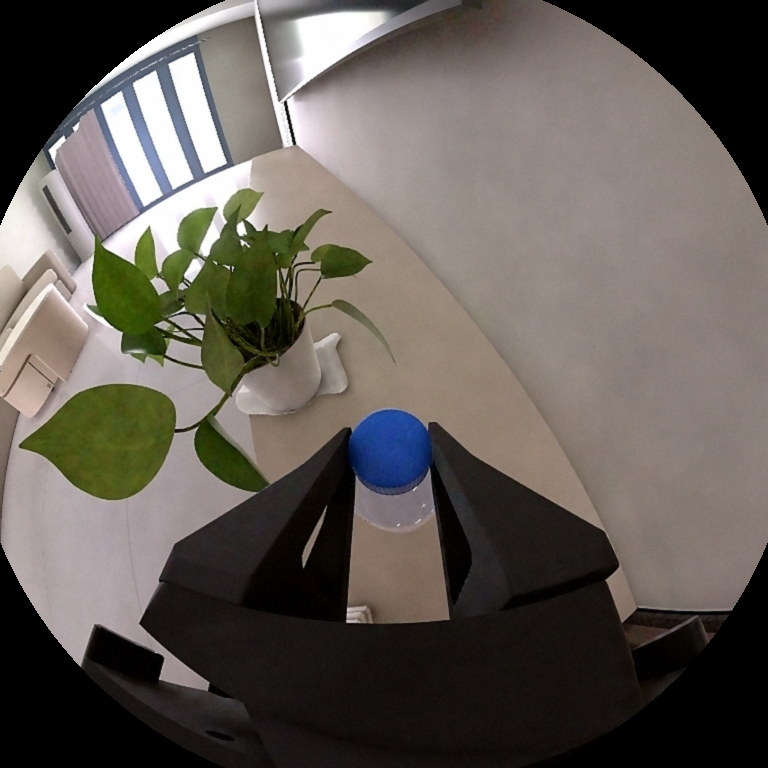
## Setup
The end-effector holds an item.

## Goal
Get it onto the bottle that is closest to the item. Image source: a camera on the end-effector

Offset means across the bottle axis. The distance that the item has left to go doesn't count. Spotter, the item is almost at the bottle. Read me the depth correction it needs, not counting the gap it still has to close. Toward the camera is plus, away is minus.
-10.5 mm
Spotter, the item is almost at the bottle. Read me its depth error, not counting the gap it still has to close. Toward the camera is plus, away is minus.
+10.5 mm
